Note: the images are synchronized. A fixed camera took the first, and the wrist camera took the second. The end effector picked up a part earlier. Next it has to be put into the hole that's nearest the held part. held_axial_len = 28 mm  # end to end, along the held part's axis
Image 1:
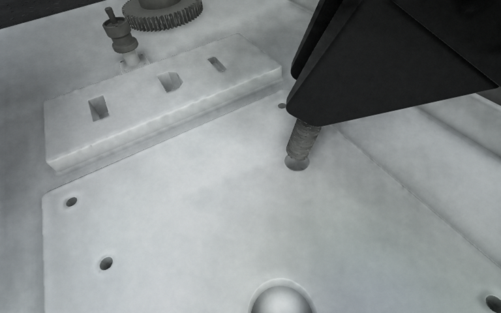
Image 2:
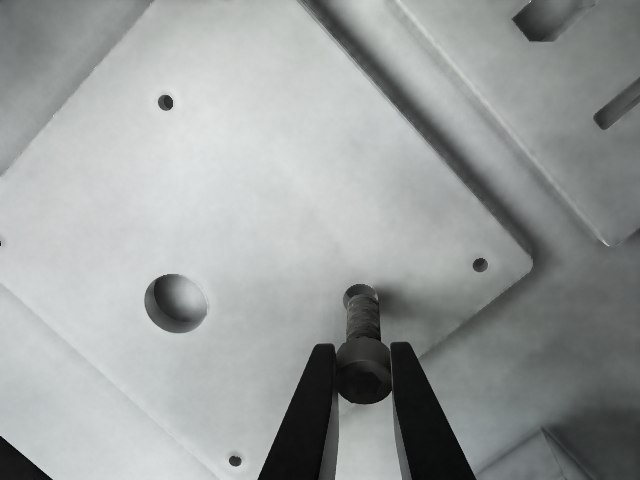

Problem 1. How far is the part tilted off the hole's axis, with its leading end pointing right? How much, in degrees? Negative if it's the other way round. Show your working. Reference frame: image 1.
Leading end at [296, 152]
10 mm back along its center line: [304, 133]
If it were straight, that would be at [298, 132]
The difference has a component of 6.7 px right
At about 3.11 px/mm, that's 6.7 / 3.11 = 2.2 mm
Its back end leans asin(2.2 / 10) = 13° that way, so its leading end points left
=> -13

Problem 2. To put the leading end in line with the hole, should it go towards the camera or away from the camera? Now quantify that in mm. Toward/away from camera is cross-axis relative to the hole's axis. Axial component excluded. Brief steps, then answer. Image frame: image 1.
Image 1: leading end at [296, 152], hole at [296, 160]
Image 2: leading end at [363, 305], hole at [360, 300]
Let g be the gap along the axis, d the offset away from image 1's camera, and s the offset to the right in image 1
s ≈ -0.3 mm
In image 1 it looks 3.1 mm out along the axis: 0.62 g + 0.78 d = 3.1
In image 2 it looks 0.6 mm across the axis (right is positive): 1.0 d + 0.07 s = 0.6
Solving: g = 4.2 mm, d = 0.6 mm
=> Towards, 0.6 mm

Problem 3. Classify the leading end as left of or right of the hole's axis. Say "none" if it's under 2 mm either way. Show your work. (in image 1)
Leading end at [296, 152], hole at [296, 160]
Gap along the axis ≈ 4.2 mm
Pushed straight in, it lands at [296, 159]
Its miss has a component of 0.8 px left
Scale that way ≈ 2.75 px/mm
Offset = 0.8 / 2.75 = 0.3 mm
=> none
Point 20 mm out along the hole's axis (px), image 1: [300, 120]
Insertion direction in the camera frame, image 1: [0.09, 0.63, 0.77]
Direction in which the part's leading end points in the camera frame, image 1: [-0.12, 0.60, 0.79]
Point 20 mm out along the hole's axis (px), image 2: [359, 334]
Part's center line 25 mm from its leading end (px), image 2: [364, 372]
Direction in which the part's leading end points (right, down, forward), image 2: [0.06, -0.49, 0.87]
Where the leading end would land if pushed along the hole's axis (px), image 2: [363, 299]
